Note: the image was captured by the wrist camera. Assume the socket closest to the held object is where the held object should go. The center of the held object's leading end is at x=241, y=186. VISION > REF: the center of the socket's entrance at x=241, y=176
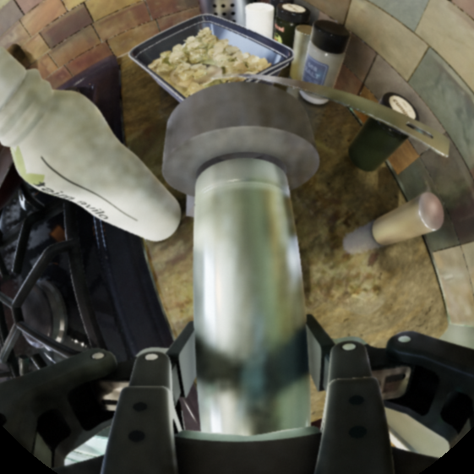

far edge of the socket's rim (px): x=242, y=192
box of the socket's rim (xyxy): [195, 152, 286, 192]
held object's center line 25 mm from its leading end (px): x=244, y=225
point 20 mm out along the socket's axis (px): x=243, y=207
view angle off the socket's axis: 64°
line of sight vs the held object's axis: 58°
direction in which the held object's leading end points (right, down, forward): [-0.05, -0.90, 0.44]
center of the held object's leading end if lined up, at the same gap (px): x=242, y=186

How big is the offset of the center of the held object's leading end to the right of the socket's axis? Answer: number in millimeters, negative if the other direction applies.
-0.3

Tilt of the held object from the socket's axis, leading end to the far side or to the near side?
far side

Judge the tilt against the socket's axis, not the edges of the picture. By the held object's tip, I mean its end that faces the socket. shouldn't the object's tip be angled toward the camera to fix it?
yes
